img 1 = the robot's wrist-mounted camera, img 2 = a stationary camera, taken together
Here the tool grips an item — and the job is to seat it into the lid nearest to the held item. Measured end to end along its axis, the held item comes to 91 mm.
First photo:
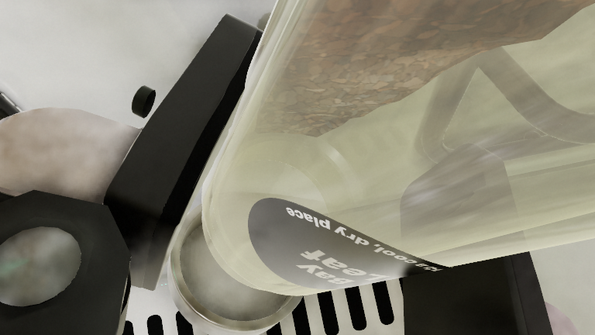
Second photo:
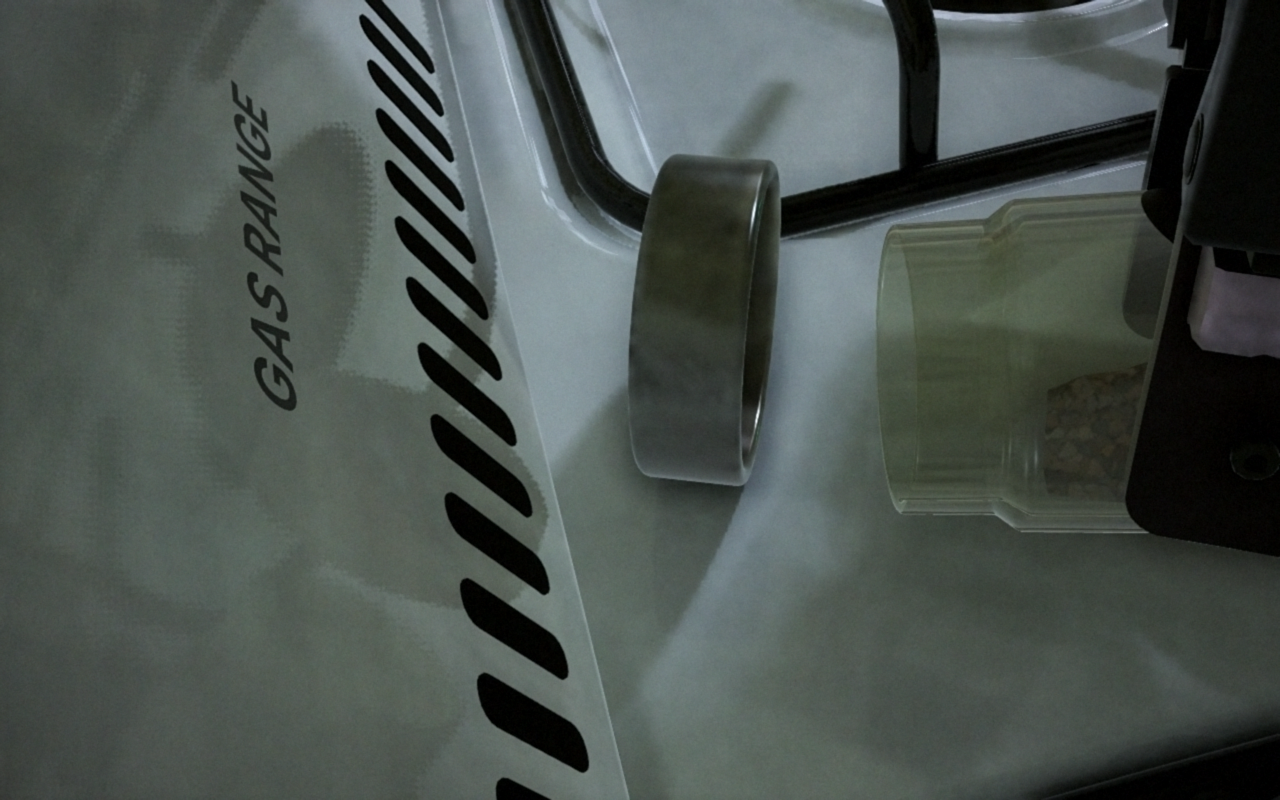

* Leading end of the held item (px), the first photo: [272, 217]
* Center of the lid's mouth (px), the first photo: [246, 253]
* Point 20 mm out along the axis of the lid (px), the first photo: [263, 224]
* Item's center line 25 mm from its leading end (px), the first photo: [309, 186]
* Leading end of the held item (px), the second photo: [897, 369]
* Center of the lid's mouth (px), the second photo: [761, 324]
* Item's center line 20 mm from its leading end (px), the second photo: [1056, 364]
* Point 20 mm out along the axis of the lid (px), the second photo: [913, 337]
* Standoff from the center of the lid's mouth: 0.0185 m
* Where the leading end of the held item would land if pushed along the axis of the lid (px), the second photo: [758, 357]
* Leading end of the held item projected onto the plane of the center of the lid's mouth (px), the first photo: [255, 244]
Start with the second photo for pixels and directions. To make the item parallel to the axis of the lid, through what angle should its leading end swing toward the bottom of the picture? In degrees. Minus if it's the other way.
-7
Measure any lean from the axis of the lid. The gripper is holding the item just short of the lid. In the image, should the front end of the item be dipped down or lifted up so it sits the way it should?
up
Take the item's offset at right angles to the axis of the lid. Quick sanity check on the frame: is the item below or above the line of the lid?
Below
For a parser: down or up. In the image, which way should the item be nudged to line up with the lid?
up
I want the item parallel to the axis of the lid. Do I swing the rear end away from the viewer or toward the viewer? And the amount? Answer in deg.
9° away
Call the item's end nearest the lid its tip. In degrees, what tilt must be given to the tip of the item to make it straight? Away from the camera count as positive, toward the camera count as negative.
-9°
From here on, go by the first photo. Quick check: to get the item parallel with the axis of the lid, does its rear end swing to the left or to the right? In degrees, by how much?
2° left
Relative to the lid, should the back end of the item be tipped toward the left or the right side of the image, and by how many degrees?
Toward the left side, 2 degrees
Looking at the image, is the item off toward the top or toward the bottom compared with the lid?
It's off toward the top of the image.
